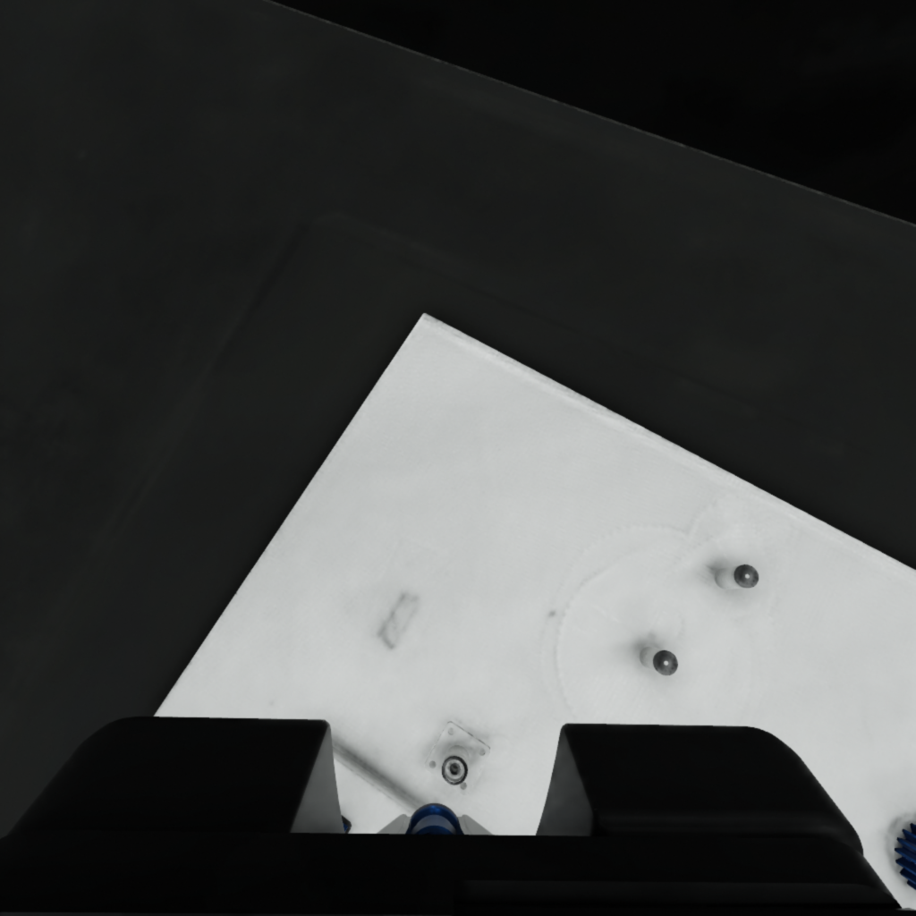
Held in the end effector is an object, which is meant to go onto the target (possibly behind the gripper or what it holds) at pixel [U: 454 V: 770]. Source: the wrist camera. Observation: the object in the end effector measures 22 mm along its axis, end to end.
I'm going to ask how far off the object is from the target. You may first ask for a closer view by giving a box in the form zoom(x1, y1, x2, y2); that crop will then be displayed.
zoom(320, 720, 490, 890)
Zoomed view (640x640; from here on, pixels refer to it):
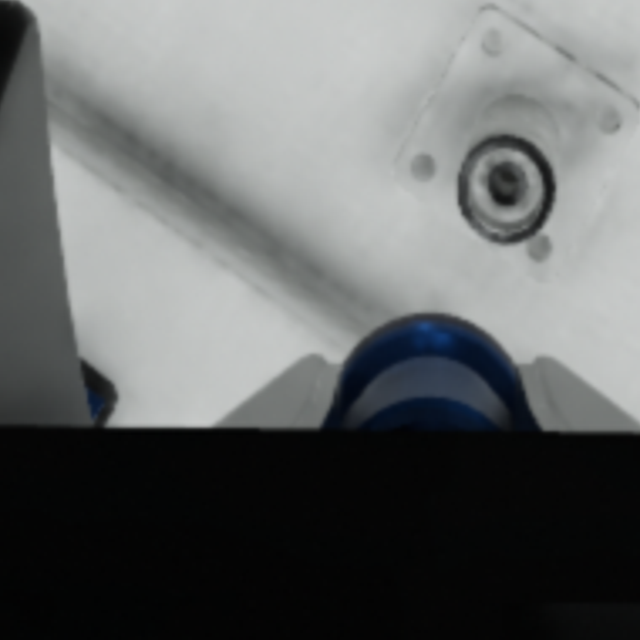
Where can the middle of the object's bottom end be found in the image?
[427, 427]
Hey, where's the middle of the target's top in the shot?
[505, 191]
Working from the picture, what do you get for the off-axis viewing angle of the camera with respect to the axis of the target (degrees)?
15
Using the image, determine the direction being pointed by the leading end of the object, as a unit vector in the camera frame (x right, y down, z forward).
[-0.04, 0.26, 0.97]
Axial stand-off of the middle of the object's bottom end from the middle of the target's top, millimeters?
Can't tell exactly from nearly end-on: roughly 15 to 36 mm. A look from the side would settle it.
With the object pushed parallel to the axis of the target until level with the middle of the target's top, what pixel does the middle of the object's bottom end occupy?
[466, 270]
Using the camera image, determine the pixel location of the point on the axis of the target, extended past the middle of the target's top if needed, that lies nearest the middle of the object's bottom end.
[475, 329]
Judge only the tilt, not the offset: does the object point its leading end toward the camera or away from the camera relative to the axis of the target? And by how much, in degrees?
2 degrees away
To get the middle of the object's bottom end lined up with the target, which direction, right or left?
Right
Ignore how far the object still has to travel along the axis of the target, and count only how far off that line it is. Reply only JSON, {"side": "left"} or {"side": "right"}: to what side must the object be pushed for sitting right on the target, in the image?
{"side": "right"}
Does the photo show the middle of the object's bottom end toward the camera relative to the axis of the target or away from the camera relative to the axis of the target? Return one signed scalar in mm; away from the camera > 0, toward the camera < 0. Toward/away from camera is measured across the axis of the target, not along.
6.7
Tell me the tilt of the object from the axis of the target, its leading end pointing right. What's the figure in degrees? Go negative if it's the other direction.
-5
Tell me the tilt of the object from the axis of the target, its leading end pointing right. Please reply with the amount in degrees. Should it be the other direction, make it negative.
-5
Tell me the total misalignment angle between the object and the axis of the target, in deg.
5
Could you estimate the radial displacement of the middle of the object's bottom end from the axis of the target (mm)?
6.9
